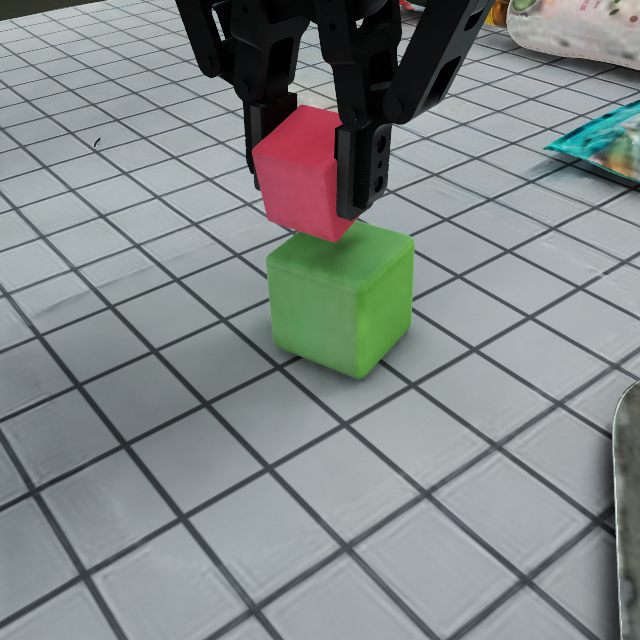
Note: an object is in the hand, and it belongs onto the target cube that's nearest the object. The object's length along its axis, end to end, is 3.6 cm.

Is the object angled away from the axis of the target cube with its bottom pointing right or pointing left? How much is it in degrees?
5° right
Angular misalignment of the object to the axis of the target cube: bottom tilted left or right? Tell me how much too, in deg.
5° right
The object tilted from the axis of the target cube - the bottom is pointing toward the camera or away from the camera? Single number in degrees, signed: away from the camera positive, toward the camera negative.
11
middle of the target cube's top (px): (340, 244)
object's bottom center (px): (323, 207)
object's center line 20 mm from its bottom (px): (317, 169)
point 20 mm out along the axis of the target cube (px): (339, 203)
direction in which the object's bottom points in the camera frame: [0.13, 0.67, 0.73]
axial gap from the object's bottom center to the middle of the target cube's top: 16.8 mm
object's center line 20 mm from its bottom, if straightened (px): (322, 164)
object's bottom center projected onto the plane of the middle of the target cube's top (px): (325, 241)
